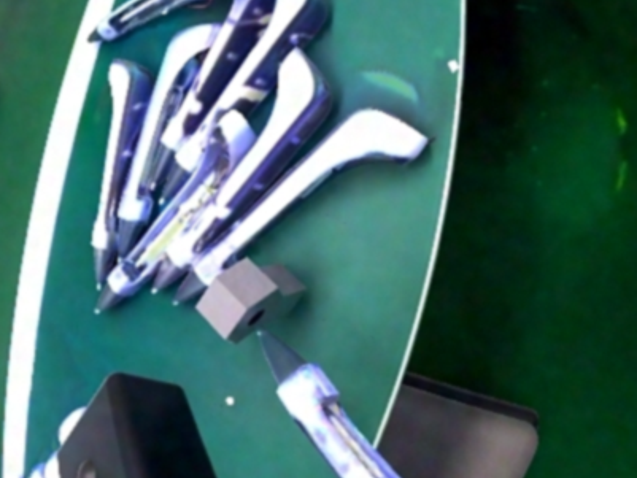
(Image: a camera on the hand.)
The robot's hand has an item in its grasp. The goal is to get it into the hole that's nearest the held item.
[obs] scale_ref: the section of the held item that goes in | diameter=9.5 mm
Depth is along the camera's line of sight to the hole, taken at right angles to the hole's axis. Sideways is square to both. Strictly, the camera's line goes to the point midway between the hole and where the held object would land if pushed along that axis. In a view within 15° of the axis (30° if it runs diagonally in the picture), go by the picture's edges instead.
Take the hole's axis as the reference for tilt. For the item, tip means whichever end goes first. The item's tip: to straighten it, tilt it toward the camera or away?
Toward, by 12°.

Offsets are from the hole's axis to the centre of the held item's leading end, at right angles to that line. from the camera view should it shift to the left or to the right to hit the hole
to the right

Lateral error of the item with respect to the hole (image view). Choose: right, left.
Left

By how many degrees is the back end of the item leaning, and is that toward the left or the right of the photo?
5°, toward the left.
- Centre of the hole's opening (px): (256,317)
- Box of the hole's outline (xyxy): [247, 309, 264, 325]
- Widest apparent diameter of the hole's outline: 23 px
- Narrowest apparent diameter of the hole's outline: 6 px
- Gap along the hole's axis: 0.0036 m
